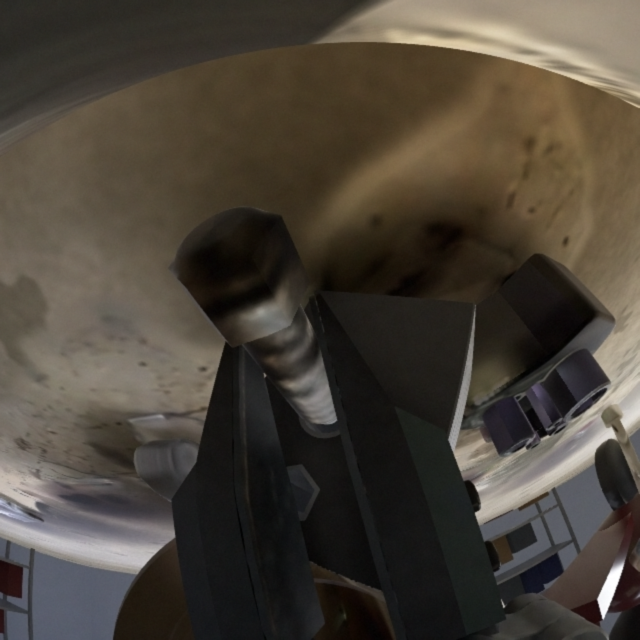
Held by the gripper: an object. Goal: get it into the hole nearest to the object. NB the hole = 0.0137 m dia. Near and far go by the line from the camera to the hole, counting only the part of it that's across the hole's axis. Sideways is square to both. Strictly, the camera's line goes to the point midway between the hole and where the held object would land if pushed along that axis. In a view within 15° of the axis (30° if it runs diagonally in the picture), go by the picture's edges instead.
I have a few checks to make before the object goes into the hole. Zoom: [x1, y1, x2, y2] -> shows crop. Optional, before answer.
[210, 300, 400, 490]
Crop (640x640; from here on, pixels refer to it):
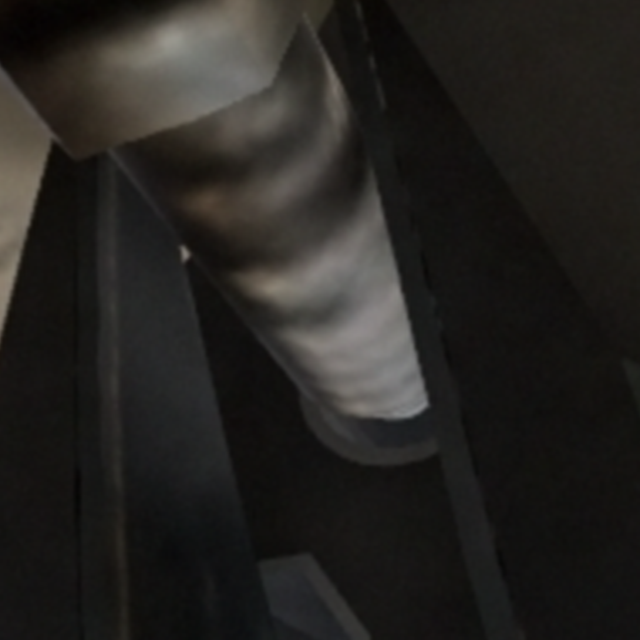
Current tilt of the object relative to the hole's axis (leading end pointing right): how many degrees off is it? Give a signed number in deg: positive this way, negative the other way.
-1
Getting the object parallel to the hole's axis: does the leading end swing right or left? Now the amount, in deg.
right, 1 degree
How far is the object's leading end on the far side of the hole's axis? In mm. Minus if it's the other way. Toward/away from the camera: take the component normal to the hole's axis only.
-2.7
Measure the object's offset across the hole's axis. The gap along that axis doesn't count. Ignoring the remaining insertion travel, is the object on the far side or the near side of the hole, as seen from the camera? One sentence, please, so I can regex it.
It is on the near side.
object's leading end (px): (403, 386)
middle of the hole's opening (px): (397, 366)
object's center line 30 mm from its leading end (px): (242, 139)
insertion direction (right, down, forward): [0.33, 0.65, 0.69]
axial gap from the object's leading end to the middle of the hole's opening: 1.6 mm
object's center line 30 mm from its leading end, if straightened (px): (229, 145)
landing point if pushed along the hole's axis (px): (410, 394)
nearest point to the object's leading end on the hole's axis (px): (390, 357)
